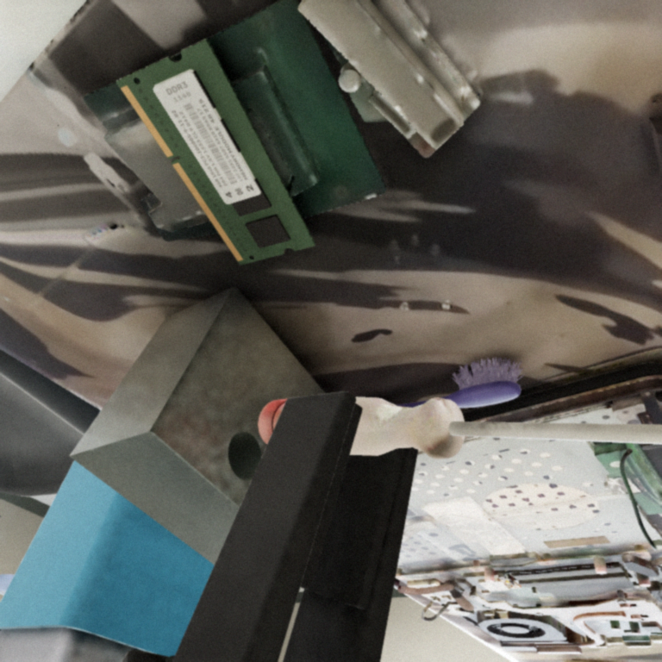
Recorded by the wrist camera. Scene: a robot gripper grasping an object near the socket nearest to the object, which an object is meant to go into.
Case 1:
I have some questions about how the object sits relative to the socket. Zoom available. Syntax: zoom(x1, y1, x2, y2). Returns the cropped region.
zoom(110, 240, 500, 630)
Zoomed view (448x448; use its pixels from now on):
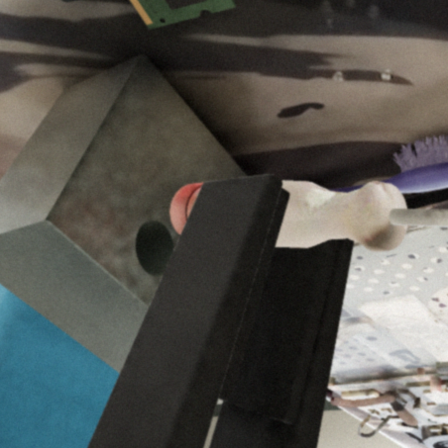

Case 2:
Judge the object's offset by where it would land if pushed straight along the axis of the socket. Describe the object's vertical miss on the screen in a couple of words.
Too far up

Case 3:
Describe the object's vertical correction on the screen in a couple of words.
Move it down

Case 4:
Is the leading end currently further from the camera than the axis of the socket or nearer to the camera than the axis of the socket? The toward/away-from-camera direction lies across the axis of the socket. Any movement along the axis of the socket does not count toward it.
nearer

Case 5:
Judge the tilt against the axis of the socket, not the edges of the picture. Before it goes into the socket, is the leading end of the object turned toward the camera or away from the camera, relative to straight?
away

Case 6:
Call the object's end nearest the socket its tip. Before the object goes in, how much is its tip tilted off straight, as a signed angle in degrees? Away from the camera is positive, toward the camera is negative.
+20°

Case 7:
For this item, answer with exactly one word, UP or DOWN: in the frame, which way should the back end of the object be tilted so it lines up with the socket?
UP

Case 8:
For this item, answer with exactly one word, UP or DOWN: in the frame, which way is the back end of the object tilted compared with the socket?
DOWN
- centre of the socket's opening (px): [155, 247]
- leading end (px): [190, 210]
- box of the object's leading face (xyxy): [166, 183, 212, 238]
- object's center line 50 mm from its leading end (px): [321, 214]
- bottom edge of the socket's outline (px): [161, 276]
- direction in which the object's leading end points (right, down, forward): [-0.63, 0.12, 0.77]
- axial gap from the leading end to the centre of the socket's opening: 0.0245 m
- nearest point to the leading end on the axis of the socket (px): [218, 233]
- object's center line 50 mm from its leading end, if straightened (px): [356, 166]
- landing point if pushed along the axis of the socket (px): [126, 227]
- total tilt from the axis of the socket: 22°
